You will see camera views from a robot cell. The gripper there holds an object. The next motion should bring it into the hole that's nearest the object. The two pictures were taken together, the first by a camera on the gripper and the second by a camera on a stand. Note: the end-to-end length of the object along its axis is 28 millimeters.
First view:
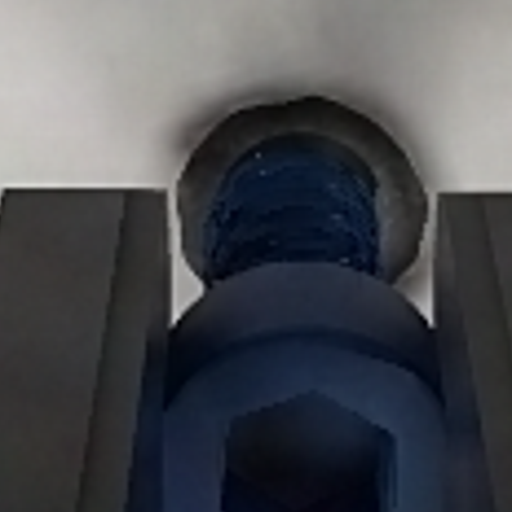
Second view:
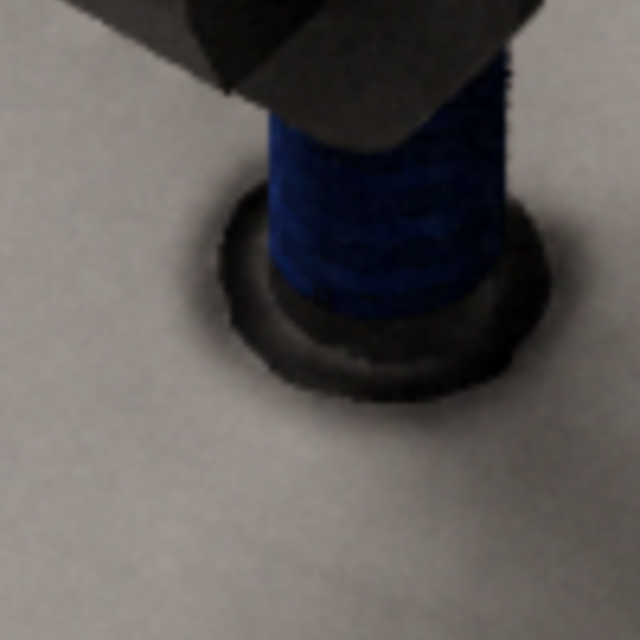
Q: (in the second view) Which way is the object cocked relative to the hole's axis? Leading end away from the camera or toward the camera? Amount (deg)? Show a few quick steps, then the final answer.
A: If it were straight, the object would be seen about 39° from end-on
It's seen about 42° from end-on
Its back end leans 42 - 39 = 3° away from the camera, so its leading end points toward the camera
So: Toward, 3 degrees

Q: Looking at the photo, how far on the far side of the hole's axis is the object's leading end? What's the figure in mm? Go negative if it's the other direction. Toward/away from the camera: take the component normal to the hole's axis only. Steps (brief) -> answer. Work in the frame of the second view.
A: The second view: leading end at (387, 242), hole at (382, 271)
The first view: leading end at (291, 225), hole at (299, 214)
Let g be the gap along the axis, d the offset away from the second view's camera, and s the offset to the right in the second view
s ≈ 0.0 mm
In the second view it looks 1.0 mm out along the axis: 0.63 g + 0.78 d = 1.0
In the first view it looks -0.4 mm across the axis (right is positive): -0.88 d - 0.48 s = -0.4
Solving: g = 1.0 mm, d = 0.5 mm
So: 0.5
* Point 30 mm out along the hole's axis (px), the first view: (305, 399)
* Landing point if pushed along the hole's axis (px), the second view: (383, 261)
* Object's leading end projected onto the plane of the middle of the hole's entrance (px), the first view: (291, 219)

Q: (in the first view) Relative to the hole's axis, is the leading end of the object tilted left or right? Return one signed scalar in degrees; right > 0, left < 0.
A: -1

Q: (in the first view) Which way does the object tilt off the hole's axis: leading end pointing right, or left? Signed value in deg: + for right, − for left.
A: -1
